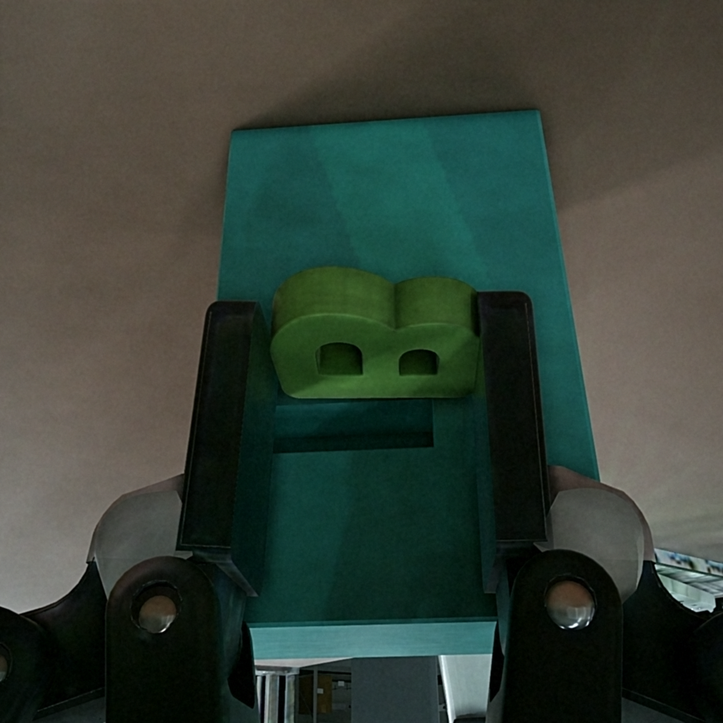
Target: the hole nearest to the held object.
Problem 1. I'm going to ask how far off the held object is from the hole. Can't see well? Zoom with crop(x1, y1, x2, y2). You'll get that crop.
crop(150, 170, 570, 590)
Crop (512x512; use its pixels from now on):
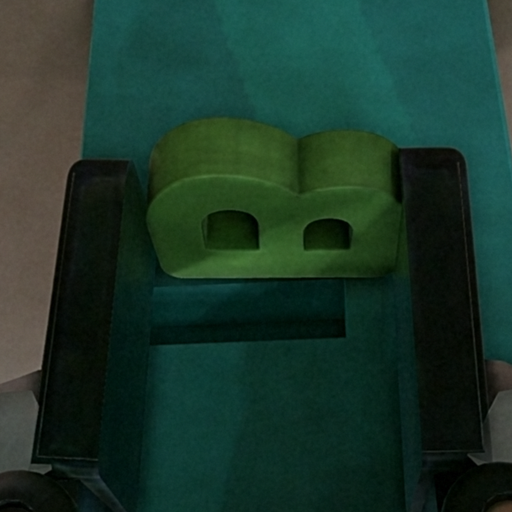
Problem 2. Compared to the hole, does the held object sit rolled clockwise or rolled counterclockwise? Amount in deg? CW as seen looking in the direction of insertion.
Clockwise, 1°
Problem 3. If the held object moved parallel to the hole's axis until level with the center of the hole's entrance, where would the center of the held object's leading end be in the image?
(283, 283)
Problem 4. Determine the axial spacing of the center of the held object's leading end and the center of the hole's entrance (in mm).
10.4 mm
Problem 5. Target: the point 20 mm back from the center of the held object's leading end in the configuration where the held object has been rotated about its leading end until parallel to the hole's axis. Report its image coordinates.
(269, 173)
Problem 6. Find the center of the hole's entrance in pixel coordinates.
(233, 312)
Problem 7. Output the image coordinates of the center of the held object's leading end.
(279, 251)
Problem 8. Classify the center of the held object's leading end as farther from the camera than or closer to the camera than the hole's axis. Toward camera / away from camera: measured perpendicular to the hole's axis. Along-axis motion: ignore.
Farther
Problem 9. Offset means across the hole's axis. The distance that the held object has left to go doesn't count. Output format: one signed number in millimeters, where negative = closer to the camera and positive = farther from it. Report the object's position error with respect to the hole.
2.9
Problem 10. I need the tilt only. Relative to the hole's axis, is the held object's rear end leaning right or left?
Right
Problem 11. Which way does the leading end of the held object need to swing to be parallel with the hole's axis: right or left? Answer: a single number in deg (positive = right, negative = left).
+4
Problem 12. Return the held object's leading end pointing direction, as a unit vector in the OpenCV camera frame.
[0.02, 0.49, 0.87]
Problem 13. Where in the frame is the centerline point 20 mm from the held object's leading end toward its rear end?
(279, 169)
